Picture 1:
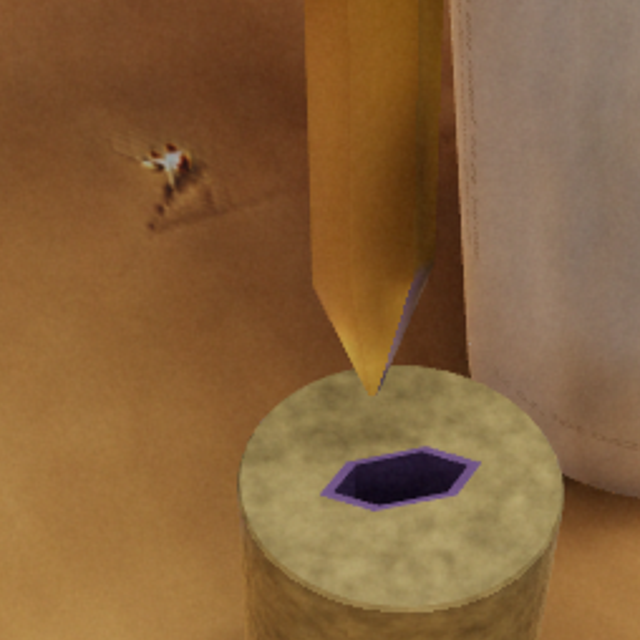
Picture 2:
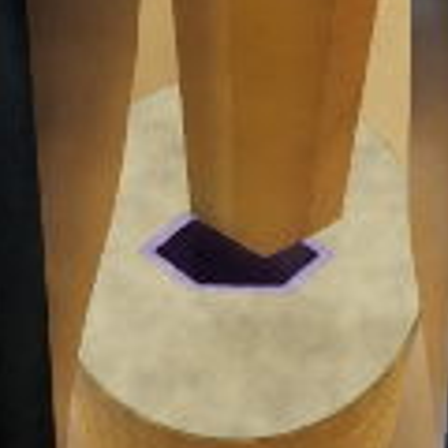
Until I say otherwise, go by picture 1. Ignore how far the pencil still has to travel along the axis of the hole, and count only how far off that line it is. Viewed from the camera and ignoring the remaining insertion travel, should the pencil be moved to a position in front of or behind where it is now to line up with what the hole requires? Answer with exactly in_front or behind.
in_front

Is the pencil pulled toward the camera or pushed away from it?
pushed

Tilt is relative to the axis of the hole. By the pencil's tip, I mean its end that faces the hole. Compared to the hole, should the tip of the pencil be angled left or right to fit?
Left.

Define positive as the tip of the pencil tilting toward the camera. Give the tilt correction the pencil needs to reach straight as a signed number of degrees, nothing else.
-5.4

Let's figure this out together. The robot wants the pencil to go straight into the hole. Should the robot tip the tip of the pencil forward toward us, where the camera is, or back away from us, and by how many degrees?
Back away from us, 5.4 degrees.

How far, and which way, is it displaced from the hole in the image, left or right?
3.4 mm left

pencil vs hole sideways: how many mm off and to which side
3.4 mm, left
